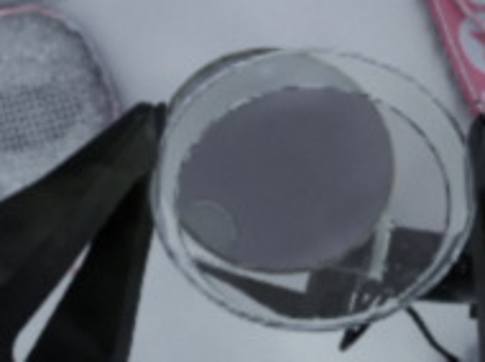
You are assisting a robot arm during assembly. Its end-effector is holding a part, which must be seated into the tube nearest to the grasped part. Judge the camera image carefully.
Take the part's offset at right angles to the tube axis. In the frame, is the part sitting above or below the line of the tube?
Below
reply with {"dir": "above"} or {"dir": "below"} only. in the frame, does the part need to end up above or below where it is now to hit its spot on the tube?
{"dir": "above"}
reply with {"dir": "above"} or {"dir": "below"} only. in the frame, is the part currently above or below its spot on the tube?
{"dir": "below"}
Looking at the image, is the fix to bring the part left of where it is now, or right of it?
The fix is to bring it left.
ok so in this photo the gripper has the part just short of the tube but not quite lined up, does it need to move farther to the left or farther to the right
farther to the left
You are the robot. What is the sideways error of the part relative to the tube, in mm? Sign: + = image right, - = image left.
+3.8 mm
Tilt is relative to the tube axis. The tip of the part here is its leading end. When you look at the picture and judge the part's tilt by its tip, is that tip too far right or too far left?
The tip is too far right.
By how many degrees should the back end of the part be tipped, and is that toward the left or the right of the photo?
14°, toward the right.
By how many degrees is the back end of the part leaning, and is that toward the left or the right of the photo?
14°, toward the left.
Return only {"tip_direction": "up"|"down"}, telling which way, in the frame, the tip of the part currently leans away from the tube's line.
{"tip_direction": "down"}
